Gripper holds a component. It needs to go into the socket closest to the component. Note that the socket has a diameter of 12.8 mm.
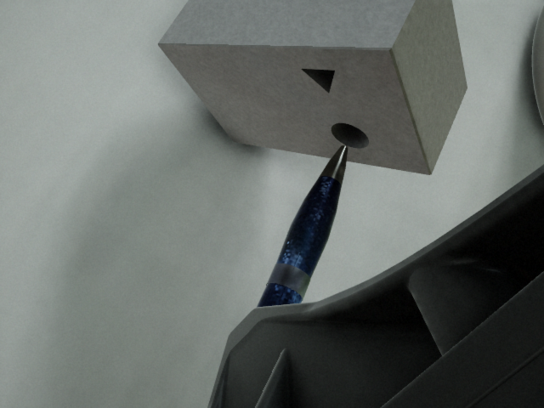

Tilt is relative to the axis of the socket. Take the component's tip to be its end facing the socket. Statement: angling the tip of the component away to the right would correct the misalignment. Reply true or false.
true

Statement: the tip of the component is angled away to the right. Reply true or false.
false

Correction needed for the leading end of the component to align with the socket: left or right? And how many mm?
0 mm

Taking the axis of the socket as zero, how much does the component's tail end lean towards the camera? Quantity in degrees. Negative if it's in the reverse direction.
7

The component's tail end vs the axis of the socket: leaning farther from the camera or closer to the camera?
Closer

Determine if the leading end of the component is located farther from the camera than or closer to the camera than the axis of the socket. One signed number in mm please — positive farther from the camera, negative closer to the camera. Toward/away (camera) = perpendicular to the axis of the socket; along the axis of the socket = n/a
0

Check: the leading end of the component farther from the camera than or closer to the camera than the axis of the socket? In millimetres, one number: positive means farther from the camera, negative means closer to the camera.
0

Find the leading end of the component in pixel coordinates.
(344, 147)

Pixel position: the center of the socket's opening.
(349, 136)

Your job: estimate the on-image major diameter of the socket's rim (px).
41 px

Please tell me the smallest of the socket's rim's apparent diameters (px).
20 px

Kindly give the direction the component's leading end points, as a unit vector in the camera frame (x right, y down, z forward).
[0.38, -0.81, 0.45]

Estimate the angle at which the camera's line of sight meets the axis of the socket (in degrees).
60°

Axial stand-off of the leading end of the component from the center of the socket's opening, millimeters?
4 mm

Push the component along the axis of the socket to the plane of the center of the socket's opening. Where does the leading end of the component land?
(349, 136)

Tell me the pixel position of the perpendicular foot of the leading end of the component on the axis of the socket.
(344, 147)

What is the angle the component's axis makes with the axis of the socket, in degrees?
8°
